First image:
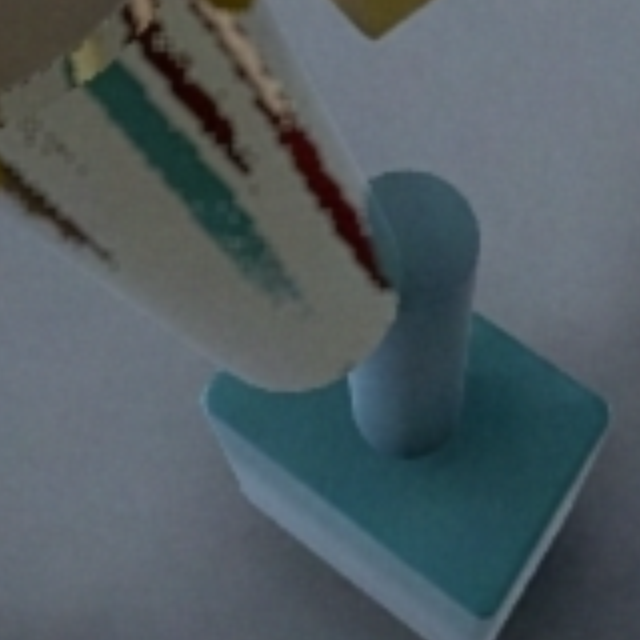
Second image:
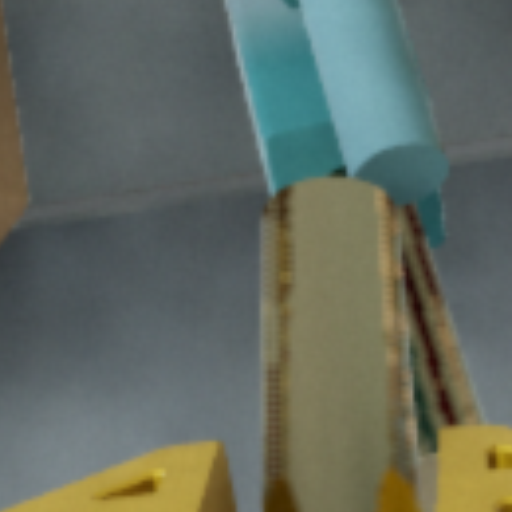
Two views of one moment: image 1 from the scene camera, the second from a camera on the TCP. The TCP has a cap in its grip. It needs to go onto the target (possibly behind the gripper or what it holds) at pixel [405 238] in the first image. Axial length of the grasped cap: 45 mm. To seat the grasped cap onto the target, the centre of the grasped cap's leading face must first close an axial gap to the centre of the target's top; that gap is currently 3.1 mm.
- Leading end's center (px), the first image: (297, 281)
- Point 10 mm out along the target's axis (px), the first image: (404, 172)
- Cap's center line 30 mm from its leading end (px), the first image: (119, 81)
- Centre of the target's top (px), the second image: (400, 176)
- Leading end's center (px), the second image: (329, 218)
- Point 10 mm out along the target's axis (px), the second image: (426, 263)
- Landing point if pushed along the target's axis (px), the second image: (322, 191)
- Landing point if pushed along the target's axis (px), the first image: (301, 299)
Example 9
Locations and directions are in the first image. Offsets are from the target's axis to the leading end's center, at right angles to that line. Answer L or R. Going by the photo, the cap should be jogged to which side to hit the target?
R
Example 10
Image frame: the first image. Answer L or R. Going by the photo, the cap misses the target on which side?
L
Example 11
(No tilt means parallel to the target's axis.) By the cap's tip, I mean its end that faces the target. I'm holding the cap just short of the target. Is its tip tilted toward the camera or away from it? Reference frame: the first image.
Away from the camera.
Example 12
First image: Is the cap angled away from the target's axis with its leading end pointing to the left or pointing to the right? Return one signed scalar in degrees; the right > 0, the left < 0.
10
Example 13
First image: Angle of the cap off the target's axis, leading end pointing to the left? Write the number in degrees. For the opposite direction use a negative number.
-10
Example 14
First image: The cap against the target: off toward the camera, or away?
toward the camera
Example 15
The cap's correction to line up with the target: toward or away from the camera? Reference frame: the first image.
Away
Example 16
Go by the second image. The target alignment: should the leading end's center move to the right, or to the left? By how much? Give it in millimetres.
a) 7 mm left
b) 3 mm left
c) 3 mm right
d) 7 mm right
d
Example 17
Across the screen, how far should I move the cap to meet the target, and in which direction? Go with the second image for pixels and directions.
7 mm to the right
